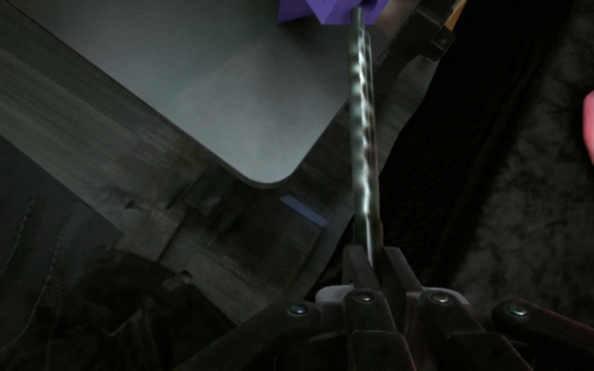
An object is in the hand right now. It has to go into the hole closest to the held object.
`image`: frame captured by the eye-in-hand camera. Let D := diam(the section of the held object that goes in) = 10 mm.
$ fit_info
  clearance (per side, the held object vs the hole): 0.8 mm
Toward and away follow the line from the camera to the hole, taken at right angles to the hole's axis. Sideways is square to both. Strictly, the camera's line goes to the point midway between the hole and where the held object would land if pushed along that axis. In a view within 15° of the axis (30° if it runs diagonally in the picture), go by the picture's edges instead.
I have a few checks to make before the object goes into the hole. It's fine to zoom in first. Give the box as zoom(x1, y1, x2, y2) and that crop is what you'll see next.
zoom(310, 0, 420, 110)
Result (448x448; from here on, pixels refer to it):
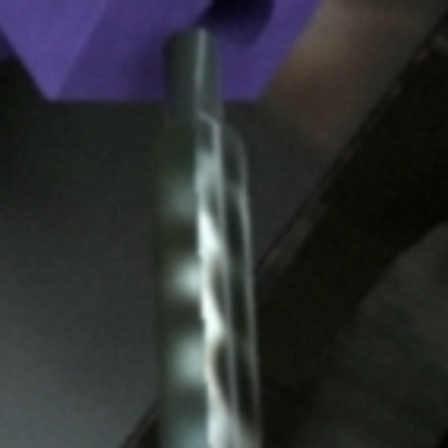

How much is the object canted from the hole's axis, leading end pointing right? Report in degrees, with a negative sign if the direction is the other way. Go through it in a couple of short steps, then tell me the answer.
Leading end at [190, 46]
30 mm back along its center line: [202, 294]
If it were straight, that would be at [334, 251]
The difference has a component of 131.4 px left
At about 10.14 px/mm, that's 131.4 / 10.14 = 13.0 mm
Its tail end leans asin(13.0 / 30) = 26° that way, so its leading end points right
Answer: 26

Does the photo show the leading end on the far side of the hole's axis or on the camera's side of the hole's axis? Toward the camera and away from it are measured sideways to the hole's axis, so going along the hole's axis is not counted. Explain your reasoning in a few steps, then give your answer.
Leading end at [190, 46], hole at [227, 28]
Gap along the axis ≈ 3.0 mm
Pushed straight in, it lands at [176, 26]
Its miss has a component of 33.6 px towards the camera
Scale that way ≈ 5.19 px/mm
Offset = 33.6 / 5.19 = 6.5 mm
Answer: Camera's side
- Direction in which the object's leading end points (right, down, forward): [0.00, -0.96, 0.29]
